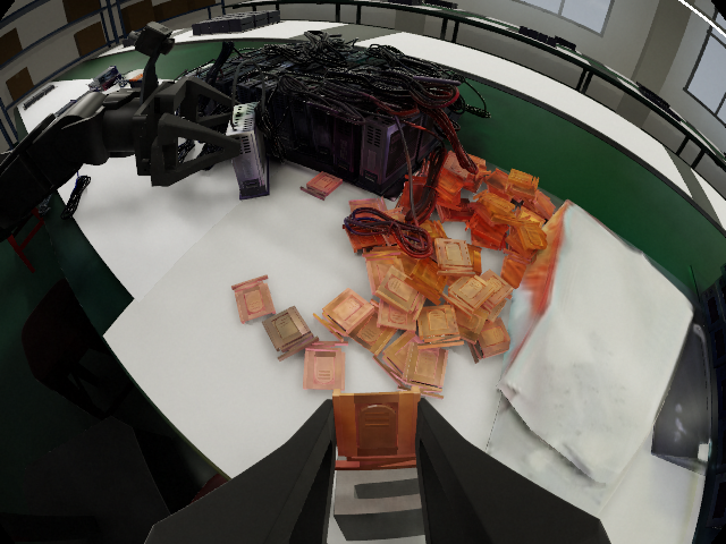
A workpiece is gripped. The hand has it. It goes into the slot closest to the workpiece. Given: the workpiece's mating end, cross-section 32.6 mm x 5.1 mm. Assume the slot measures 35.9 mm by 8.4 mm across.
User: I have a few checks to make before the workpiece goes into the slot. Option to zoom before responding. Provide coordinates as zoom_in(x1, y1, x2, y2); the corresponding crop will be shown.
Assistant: zoom_in(290, 350, 480, 540)
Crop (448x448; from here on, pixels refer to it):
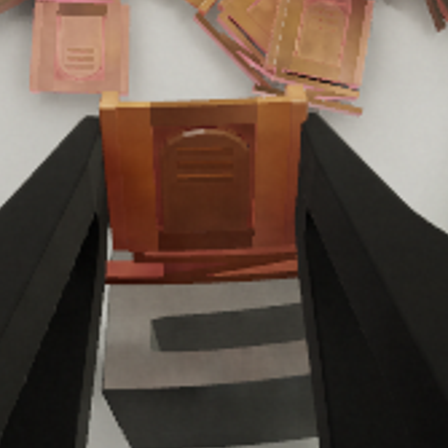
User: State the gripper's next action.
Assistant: Swing the workpiece's rear end 6.1° left and 9.2° towards the camera, pivoting on its leading end. Shift the workpiece 6.4 mm right and 2.4 mm towards the camera. Then push it straight in.
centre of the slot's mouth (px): (252, 327)
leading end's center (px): (205, 275)
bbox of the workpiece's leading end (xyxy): [104, 260, 306, 284]
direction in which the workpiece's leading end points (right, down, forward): [0.03, 0.99, 0.16]
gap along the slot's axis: 16.0 mm
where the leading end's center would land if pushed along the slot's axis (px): (214, 322)
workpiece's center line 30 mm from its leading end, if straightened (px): (183, 156)
